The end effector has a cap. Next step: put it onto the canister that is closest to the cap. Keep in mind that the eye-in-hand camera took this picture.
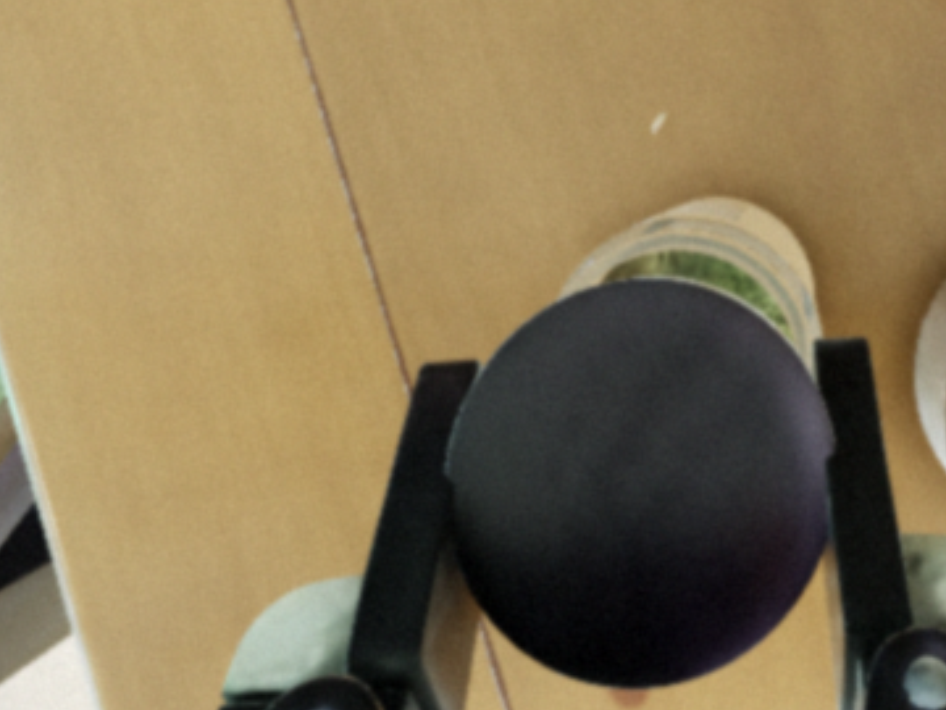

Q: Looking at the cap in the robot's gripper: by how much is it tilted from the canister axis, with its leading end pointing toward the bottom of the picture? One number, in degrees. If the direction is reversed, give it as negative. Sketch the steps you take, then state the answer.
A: Leading end at (651, 458)
10 mm back along its center line: (643, 474)
If it were straight, that would be at (640, 483)
The difference has a component of 9.0 px toward the top of the picture
At about 9.05 px/mm, that's 9.0 / 9.05 = 1.0 mm
Its rear end leans asin(1.0 / 10) = 6° that way, so its leading end points toward the bottom of the picture
Final answer: +6

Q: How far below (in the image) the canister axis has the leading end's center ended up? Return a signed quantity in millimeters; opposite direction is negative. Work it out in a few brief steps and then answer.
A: Leading end at (651, 458), canister at (674, 376)
Gap along the axis ≈ 13.9 mm
Pushed straight on, it lands at (664, 429)
Its miss has a component of 52.5 px toward the bottom of the picture
Scale that way ≈ 7.51 px/mm
Offset = 52.5 / 7.51 = 7.0 mm
Final answer: +7.0

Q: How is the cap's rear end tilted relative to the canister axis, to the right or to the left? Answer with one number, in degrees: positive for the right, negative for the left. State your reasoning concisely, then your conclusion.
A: Leading end at (651, 458)
10 mm back along its center line: (643, 474)
If it were straight, that would be at (640, 483)
The difference has a component of 3.7 px to the right
At about 8.81 px/mm, that's 3.7 / 8.81 = 0.4 mm
Its rear end leans asin(0.4 / 10) = 2° that way, so its leading end points to the left
Final answer: +2

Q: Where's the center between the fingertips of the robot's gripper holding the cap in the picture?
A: (655, 387)

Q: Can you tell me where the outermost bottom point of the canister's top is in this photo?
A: (673, 523)

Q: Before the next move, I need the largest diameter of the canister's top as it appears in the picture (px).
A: 290 px

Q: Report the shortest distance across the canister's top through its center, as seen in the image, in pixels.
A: 276 px
